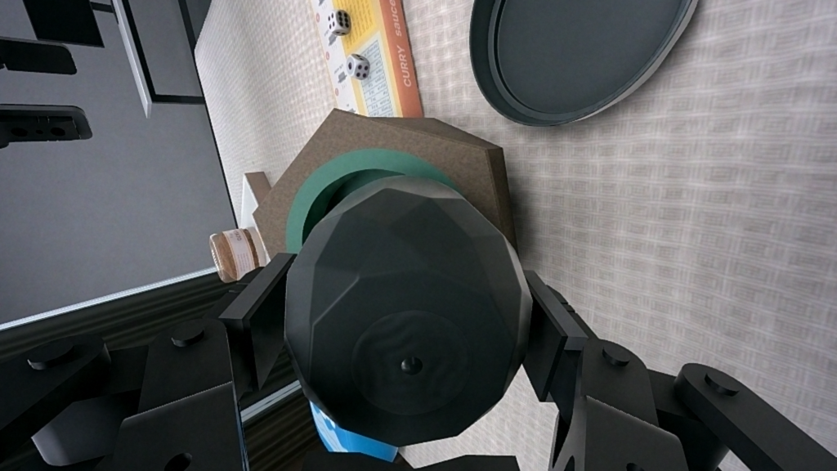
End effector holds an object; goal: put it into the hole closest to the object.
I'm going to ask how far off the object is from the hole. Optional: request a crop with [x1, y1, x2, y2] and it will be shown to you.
[330, 21, 780, 471]
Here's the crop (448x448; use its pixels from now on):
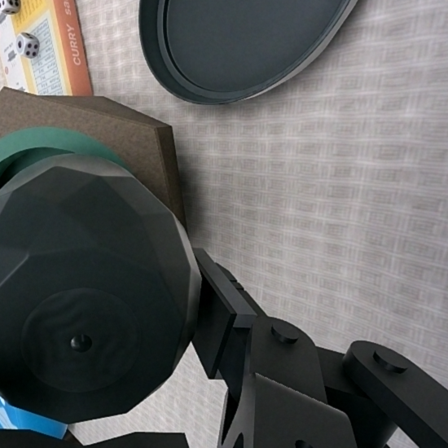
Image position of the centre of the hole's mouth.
(48, 231)
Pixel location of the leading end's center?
(75, 241)
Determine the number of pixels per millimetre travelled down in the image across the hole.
2.0
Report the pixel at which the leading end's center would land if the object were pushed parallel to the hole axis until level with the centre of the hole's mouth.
(80, 232)
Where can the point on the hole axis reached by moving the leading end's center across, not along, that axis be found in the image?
(41, 239)
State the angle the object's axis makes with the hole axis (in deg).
13.5°
